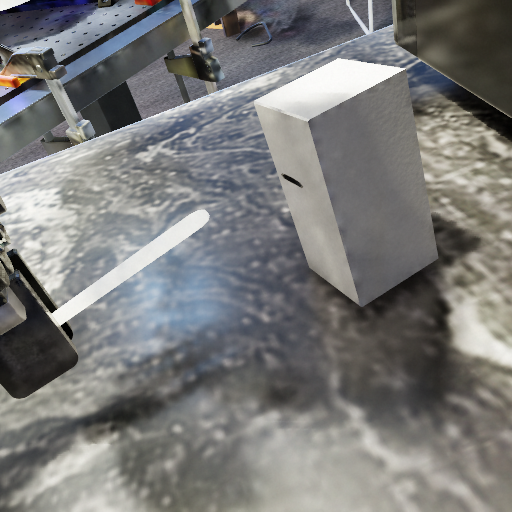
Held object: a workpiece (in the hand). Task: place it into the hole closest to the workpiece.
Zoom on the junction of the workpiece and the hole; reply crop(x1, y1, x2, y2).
crop(80, 110, 340, 370)
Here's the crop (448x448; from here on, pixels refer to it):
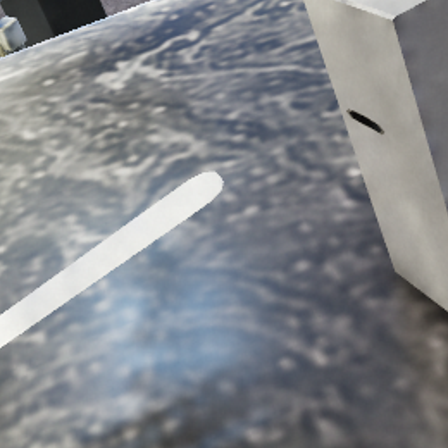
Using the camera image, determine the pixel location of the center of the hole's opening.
[364, 120]
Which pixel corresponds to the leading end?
[218, 175]
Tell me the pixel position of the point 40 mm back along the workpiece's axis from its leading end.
[51, 297]
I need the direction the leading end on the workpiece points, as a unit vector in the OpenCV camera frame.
[0.79, -0.59, 0.16]
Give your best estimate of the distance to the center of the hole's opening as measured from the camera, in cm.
19.5 cm
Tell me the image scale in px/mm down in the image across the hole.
4.9
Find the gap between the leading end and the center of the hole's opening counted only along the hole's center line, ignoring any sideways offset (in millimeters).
31 mm
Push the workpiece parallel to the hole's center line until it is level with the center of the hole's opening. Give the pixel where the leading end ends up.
[349, 104]
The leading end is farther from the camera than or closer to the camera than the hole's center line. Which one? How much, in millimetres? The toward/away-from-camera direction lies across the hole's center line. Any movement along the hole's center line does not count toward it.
farther, 3 mm
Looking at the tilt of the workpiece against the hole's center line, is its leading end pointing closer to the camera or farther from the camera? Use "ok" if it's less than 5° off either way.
ok
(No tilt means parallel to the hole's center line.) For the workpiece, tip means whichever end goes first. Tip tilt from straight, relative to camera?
3° toward the camera.
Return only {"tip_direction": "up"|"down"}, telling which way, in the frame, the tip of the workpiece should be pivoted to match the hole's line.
{"tip_direction": "down"}
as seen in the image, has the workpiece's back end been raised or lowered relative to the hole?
it's been lowered.
